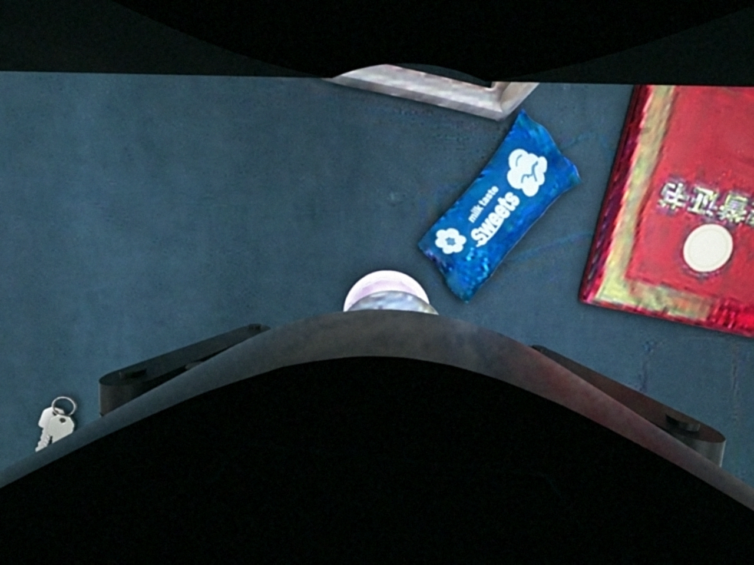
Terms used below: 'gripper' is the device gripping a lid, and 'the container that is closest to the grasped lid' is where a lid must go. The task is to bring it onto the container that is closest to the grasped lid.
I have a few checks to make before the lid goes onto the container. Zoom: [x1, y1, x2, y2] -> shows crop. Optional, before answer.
[270, 220, 470, 420]
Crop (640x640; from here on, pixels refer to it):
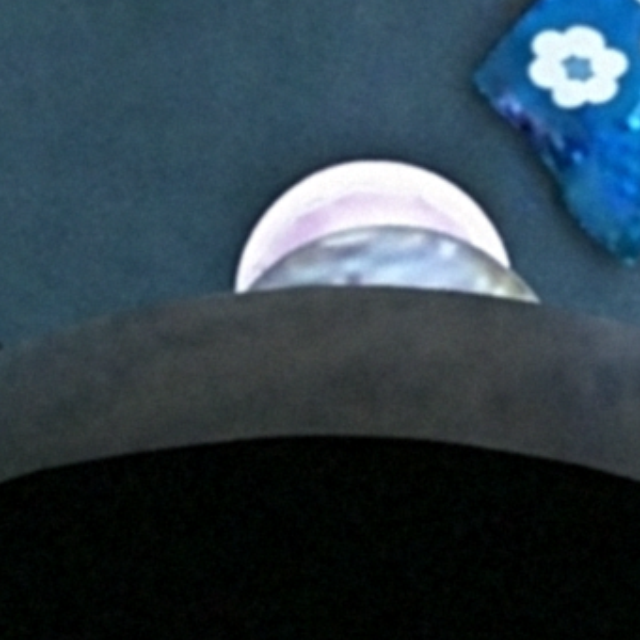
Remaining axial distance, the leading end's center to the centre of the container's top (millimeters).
Can't tell exactly from nearly end-on: roughly 24 to 44 mm. A side view would help.
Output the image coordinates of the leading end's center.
(388, 403)
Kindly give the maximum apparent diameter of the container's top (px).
261 px
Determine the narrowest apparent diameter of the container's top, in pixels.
253 px
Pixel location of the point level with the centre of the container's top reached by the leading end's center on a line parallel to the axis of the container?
(373, 350)
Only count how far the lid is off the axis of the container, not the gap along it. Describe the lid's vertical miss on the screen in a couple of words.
Too far down
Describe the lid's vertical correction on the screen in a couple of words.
Move it up
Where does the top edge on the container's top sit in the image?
(377, 183)
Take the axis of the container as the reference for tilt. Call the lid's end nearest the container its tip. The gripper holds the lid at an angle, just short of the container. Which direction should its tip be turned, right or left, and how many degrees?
Left, 5.5 degrees
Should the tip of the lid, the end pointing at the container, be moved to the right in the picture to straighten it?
No
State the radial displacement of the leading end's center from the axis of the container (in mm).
7.6 mm
